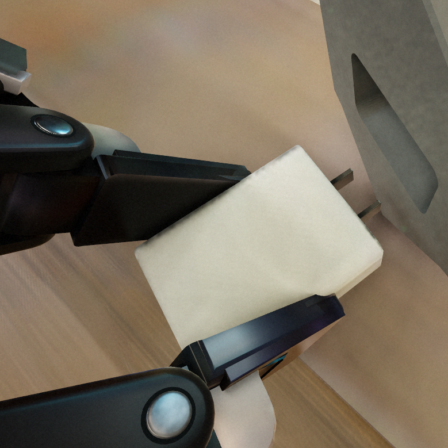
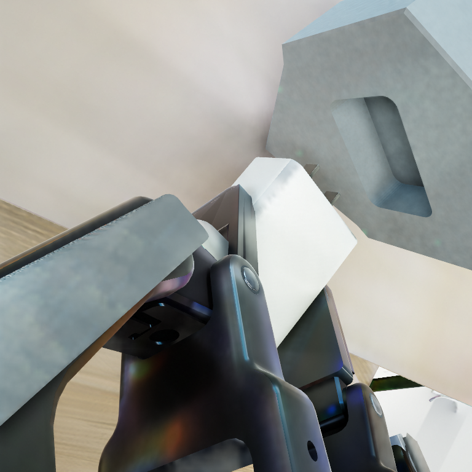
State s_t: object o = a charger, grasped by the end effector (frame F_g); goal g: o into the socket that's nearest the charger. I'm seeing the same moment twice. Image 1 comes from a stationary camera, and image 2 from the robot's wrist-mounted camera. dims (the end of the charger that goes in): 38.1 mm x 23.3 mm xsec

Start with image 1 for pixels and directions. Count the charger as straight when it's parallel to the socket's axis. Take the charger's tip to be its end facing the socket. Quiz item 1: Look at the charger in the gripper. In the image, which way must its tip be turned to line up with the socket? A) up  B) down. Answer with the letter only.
B
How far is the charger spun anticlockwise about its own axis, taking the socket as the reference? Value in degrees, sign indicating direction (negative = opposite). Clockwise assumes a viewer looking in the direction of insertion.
1
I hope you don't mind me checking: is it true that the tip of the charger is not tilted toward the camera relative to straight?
Yes
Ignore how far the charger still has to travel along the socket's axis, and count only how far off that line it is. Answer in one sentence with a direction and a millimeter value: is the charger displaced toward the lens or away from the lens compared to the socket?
It is displaced 14.6 mm away from the lens.
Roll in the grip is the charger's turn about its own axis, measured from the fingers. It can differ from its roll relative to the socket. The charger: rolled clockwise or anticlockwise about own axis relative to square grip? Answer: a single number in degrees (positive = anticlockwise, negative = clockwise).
-2
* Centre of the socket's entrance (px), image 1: (389, 136)
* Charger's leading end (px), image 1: (365, 189)
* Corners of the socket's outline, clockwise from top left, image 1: (350, 46), (441, 179), (423, 218), (355, 109)
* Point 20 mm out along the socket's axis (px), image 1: (315, 171)
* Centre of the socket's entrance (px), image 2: (380, 159)
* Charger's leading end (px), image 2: (323, 179)
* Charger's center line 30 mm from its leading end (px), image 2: (266, 251)
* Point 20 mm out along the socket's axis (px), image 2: (332, 202)
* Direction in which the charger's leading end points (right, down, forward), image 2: [0.62, -0.76, 0.18]
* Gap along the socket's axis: 8.5 mm
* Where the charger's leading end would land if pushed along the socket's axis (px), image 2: (342, 163)
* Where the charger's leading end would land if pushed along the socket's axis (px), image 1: (391, 176)
